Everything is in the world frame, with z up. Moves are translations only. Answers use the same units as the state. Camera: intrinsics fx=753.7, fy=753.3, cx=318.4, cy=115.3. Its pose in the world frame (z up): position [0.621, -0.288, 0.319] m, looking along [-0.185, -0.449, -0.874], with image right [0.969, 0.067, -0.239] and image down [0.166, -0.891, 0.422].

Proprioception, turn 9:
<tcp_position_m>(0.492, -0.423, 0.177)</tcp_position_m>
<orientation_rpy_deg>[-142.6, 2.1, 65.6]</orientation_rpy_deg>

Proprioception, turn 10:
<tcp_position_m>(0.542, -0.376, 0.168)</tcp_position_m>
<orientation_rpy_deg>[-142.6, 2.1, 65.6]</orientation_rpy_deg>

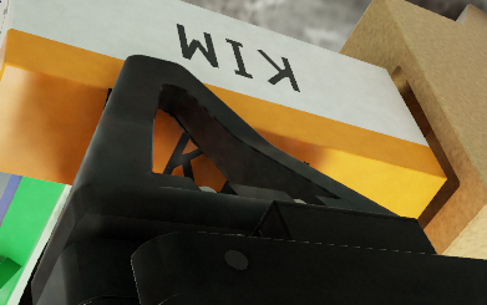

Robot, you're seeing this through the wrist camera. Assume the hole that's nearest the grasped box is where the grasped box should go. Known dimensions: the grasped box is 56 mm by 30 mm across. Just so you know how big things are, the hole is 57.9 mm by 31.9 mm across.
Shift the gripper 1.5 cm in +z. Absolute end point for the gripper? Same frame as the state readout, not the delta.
(0.542, -0.376, 0.183)
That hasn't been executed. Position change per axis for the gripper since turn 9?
(0.050, 0.047, -0.009)
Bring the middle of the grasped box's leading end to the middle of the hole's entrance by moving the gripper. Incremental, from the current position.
(0.003, 0.000, 0.000)
